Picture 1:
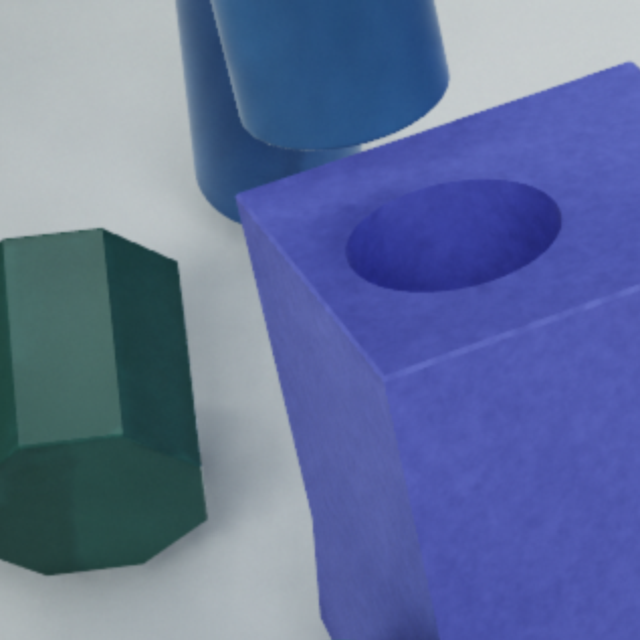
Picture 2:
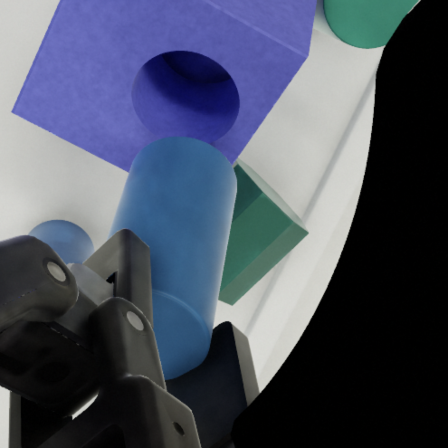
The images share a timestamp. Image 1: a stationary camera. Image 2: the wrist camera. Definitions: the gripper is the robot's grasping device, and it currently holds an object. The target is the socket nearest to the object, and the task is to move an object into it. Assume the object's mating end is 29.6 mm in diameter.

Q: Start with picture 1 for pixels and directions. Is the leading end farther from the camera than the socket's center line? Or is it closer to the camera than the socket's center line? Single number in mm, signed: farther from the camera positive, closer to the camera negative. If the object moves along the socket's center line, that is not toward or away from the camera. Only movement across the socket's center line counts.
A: 7.3

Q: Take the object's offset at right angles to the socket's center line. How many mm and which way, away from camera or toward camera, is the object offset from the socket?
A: 7.3 mm away from the camera.
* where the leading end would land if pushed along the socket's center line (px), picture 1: (372,225)
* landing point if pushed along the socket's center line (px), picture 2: (195,139)
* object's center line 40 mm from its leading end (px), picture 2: (158,278)
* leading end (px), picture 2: (183,180)
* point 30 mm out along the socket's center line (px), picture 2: (164,161)
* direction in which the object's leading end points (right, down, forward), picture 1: [0.15, 0.82, 0.56]

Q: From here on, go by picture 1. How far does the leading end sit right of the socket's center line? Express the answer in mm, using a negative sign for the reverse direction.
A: -10.9

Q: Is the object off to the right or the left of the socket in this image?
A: The left
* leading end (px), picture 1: (345,97)
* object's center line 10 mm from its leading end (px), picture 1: (331,34)
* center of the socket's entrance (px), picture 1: (453,234)
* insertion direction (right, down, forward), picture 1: [0.14, 0.83, 0.54]
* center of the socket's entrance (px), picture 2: (185,100)
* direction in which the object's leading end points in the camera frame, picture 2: [0.16, -0.65, 0.74]

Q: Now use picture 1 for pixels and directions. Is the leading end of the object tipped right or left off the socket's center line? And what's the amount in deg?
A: right, 1°
